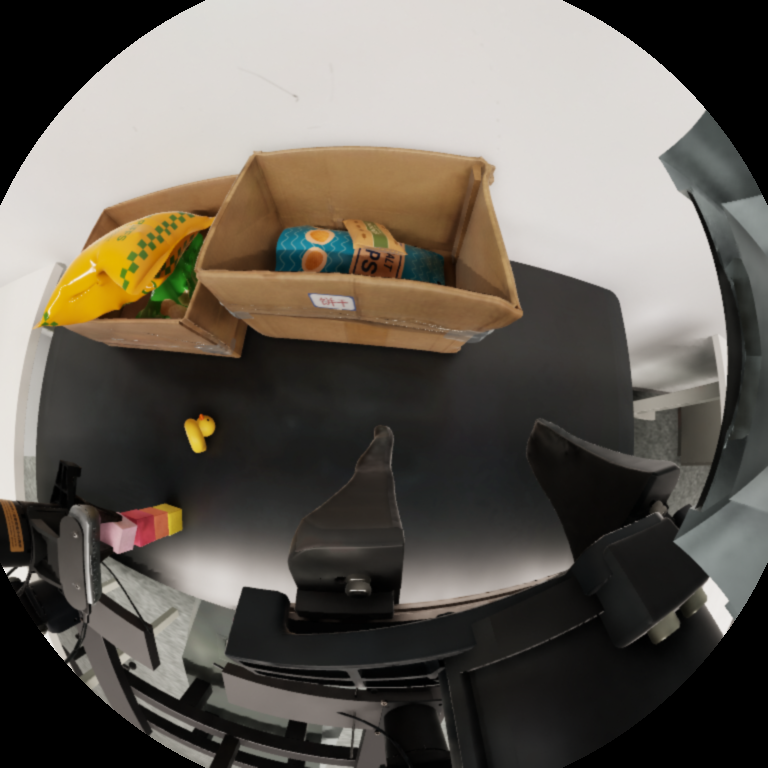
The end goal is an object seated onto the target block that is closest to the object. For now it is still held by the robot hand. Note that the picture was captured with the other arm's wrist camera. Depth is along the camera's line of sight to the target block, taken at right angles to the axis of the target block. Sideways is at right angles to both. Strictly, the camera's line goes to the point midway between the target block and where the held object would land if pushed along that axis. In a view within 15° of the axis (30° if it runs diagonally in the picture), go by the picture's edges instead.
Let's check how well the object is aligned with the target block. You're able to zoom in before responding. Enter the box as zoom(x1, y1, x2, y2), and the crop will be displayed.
zoom(70, 480, 170, 580)
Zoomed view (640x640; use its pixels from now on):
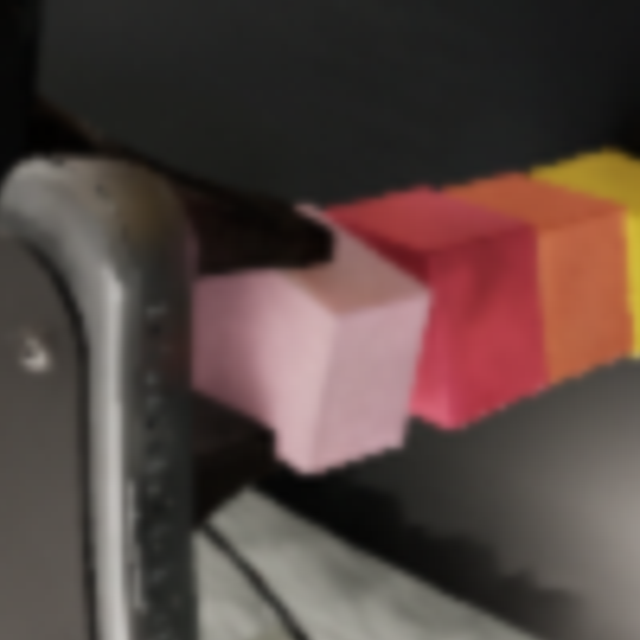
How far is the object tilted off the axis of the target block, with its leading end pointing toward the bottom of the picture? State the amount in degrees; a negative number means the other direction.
2
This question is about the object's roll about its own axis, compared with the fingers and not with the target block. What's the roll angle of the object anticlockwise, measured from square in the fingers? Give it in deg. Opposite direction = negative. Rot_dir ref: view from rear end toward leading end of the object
-10
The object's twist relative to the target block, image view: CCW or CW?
CW
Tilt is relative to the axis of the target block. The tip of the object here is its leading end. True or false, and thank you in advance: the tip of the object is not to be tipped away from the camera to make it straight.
True
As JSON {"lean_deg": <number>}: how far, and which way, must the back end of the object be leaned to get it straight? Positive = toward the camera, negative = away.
{"lean_deg": -11}
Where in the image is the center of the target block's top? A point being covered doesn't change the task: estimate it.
x=379, y=320
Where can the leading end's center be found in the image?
x=353, y=324
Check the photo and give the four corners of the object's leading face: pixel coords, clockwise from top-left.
x=307, y=201, x=435, y=291, x=403, y=446, x=276, y=354
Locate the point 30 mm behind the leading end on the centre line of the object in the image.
x=264, y=345
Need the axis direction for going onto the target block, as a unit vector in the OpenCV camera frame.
[-0.06, 0.19, 0.98]
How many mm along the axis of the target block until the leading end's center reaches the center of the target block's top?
7.9 mm
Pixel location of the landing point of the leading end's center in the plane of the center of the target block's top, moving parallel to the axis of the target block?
x=379, y=316
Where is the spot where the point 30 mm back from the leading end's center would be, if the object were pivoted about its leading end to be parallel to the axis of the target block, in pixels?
x=249, y=357
